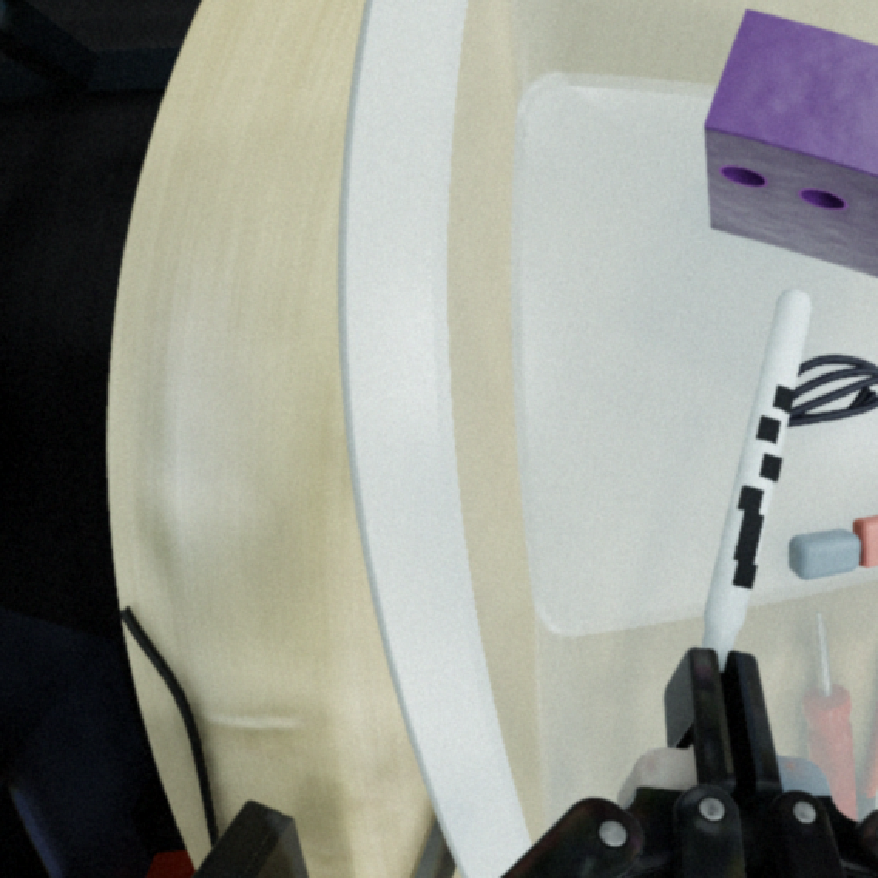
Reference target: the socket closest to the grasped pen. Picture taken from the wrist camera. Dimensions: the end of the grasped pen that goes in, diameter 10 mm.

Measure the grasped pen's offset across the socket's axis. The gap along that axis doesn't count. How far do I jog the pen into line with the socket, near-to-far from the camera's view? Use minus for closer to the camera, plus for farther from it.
-2.3 mm
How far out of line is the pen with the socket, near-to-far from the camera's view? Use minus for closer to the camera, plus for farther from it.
+2.3 mm
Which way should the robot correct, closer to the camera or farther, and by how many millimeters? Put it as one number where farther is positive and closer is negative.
-2.3 mm
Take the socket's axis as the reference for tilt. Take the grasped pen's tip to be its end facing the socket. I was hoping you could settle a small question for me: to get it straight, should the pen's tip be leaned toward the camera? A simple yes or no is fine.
Yes
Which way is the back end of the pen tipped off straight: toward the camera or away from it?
The back end is tipped toward the camera.
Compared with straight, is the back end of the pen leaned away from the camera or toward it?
Toward the camera
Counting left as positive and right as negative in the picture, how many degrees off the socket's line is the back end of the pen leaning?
-3°
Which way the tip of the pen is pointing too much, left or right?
It points too much to the left.
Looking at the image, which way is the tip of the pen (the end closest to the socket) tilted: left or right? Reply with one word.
left
